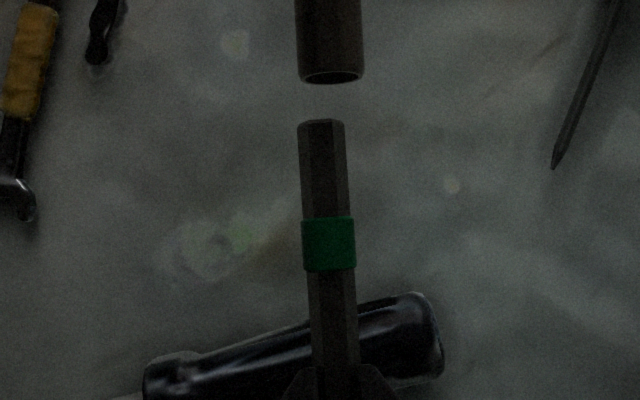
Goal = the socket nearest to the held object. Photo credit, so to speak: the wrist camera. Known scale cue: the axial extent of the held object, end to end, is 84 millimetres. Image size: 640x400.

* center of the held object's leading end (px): (320, 122)
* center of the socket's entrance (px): (331, 78)
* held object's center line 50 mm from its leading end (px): (338, 382)
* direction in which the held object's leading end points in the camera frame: [-0.07, -1.00, 0.03]
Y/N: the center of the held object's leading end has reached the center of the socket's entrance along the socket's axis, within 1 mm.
no
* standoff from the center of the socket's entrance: 7.2 mm
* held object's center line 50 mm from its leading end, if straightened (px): (334, 381)
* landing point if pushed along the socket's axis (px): (318, 85)
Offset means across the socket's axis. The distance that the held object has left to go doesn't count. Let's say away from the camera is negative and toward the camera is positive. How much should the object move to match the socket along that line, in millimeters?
+5.3 mm
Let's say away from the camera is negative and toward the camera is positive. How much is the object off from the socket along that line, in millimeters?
-5.3 mm
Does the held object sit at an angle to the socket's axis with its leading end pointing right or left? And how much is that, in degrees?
left, 1 degree
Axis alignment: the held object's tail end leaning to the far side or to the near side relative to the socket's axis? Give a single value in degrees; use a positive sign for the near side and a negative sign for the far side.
1
